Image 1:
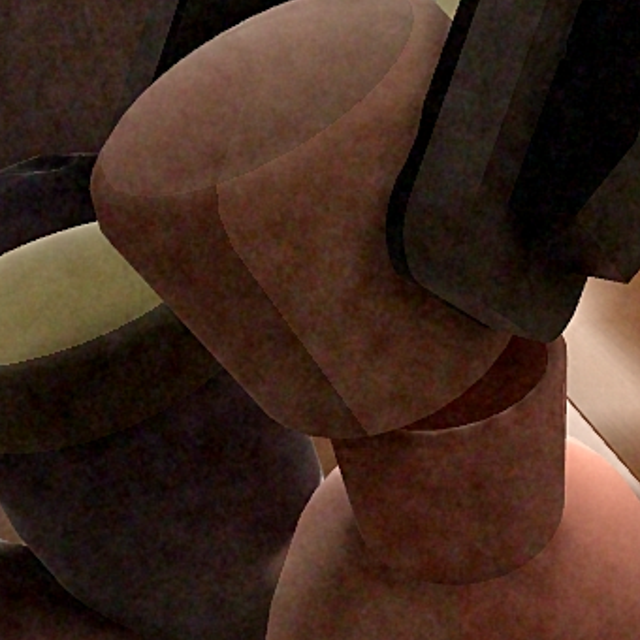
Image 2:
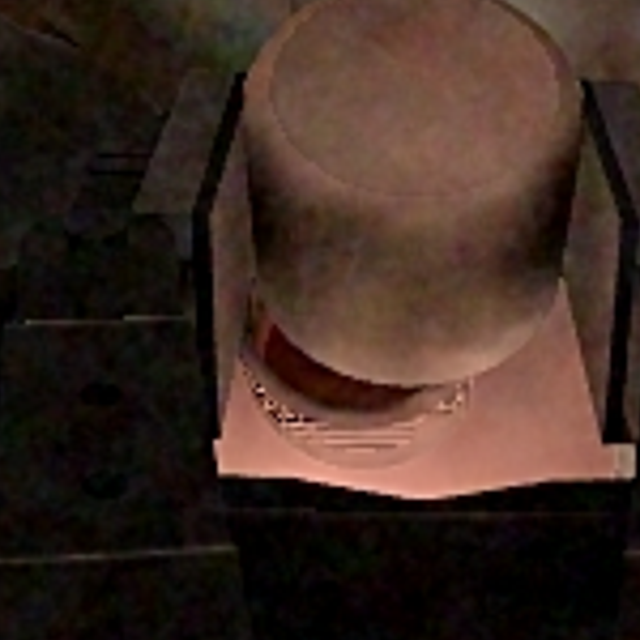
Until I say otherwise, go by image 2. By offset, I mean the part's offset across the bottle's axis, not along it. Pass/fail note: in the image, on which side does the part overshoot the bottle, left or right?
Right
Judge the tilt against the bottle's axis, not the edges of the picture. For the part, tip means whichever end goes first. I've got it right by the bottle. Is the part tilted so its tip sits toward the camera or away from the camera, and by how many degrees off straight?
Tip toward the camera, 17°
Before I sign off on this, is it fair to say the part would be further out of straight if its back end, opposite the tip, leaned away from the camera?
Yes
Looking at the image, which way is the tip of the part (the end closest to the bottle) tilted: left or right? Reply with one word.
left
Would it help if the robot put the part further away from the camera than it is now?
No
